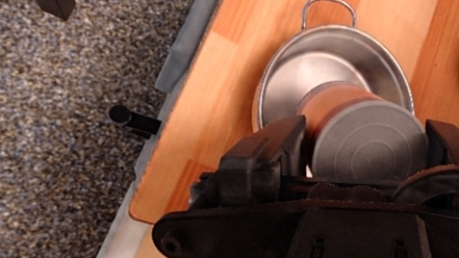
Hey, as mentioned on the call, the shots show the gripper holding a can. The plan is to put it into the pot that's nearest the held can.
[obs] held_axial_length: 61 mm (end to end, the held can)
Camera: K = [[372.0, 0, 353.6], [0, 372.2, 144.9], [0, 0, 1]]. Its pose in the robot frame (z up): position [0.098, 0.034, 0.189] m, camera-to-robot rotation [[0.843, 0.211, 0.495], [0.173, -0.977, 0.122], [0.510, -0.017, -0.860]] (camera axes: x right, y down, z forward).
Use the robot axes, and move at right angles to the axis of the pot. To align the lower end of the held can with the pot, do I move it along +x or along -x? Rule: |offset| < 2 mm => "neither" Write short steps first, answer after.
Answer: Move down in the image ≈ -4.3 mm, along [0.38, -0.93, 0.00]
Move farther from the camera ≈ 12.5 mm, along [0.93, 0.38, 0.00]
x: -4.3 × 0.38 + 12.5 × 0.93 = 10.0 mm
Answer: +x

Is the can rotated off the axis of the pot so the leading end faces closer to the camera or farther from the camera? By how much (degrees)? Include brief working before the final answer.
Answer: Leading end at [336, 124]
50 mm back along its center line: [364, 153]
If it were straight, that would be at [396, 115]
The difference has a component of 31.7 px closer to the camera
At about 2.12 px/mm, that's 31.7 / 2.12 = 15.0 mm
Its tail end leans asin(15.0 / 50) = 17° that way, so its leading end points farther from the camera
Answer: Farther, 17°

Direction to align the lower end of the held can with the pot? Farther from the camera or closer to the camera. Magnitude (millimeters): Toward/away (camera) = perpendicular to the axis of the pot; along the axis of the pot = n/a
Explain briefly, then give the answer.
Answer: Leading end at [336, 124], pot at [346, 114]
Gap along the axis ≈ 10.1 mm
Pushed straight in, it lands at [327, 125]
Its miss has a component of 20.3 px closer to the camera
Scale that way ≈ 1.63 px/mm
Offset = 20.3 / 1.63 = 12.5 mm
Answer: Farther, 12.5 mm

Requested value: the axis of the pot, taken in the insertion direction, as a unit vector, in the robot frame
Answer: [0.00, 0.00, -1.00]

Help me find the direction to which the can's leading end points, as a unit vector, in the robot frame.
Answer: [0.18, 0.34, -0.92]

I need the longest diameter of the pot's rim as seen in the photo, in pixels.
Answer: 170 px

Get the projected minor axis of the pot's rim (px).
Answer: 147 px

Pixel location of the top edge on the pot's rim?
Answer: [332, 28]

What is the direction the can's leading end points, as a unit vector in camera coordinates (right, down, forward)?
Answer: [-0.26, -0.28, 0.92]

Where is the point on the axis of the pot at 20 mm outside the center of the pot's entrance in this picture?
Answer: [366, 110]
